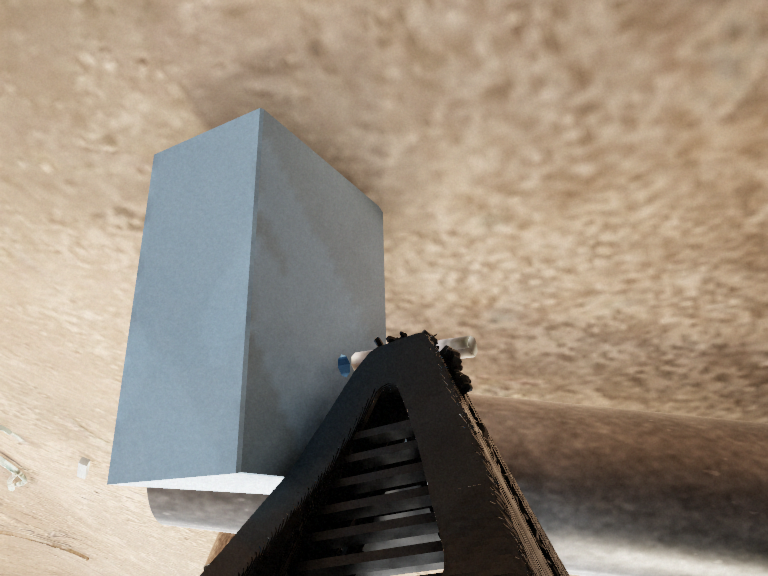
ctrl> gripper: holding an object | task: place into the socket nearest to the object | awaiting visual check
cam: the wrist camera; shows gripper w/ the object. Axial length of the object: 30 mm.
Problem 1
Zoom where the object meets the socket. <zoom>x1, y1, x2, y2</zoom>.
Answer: <zoom>290, 320, 390, 420</zoom>
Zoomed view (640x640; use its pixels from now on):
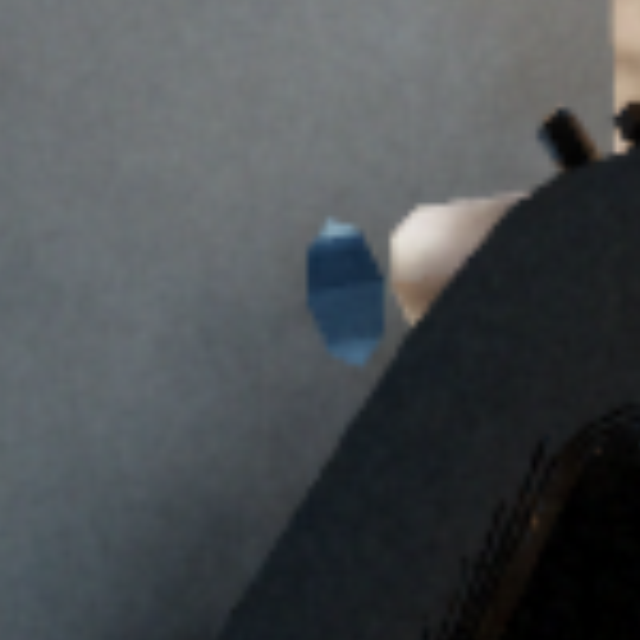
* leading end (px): (420, 272)
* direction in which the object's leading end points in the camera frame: [-0.85, 0.18, 0.50]
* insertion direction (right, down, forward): [-0.87, 0.21, 0.45]
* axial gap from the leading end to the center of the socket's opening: 3.3 mm
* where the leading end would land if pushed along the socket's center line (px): (343, 285)
